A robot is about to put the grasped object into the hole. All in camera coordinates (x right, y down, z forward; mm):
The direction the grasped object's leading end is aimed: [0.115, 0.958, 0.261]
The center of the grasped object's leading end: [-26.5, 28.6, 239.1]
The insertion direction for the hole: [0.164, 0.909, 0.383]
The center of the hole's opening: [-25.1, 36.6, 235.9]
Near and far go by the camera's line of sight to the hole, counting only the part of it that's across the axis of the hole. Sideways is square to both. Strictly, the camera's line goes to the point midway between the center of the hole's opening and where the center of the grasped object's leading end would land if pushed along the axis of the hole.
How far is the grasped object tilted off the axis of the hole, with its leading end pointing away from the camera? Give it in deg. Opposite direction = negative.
-7

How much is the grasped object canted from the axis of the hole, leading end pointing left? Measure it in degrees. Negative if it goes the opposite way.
4

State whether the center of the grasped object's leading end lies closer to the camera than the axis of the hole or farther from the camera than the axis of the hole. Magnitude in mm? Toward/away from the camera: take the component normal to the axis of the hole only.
Farther, 6.0 mm

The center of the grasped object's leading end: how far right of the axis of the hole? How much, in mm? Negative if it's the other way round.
0.9
